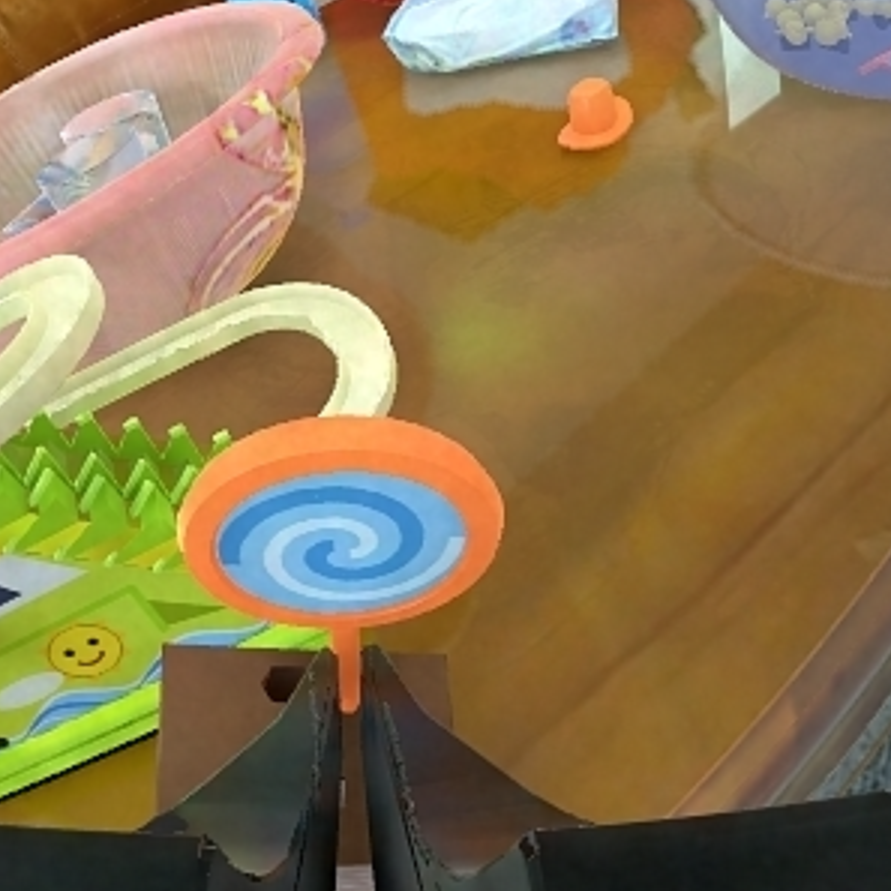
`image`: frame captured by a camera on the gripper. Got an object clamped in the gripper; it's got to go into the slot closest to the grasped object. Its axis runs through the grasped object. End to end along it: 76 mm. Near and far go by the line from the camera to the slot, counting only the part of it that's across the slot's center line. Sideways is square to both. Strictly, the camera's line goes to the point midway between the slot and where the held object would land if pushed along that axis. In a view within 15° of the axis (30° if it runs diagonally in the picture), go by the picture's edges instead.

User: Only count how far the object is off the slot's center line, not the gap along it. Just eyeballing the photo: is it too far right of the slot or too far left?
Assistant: It's too far right.

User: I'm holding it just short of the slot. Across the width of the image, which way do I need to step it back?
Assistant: To the left.

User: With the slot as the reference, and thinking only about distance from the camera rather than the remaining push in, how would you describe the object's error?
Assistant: Closer to the camera than the target

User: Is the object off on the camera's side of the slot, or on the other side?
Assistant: the camera's side

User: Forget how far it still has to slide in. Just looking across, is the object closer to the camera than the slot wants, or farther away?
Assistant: closer

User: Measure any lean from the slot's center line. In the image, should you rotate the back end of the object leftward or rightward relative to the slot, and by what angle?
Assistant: Rightward, 12°
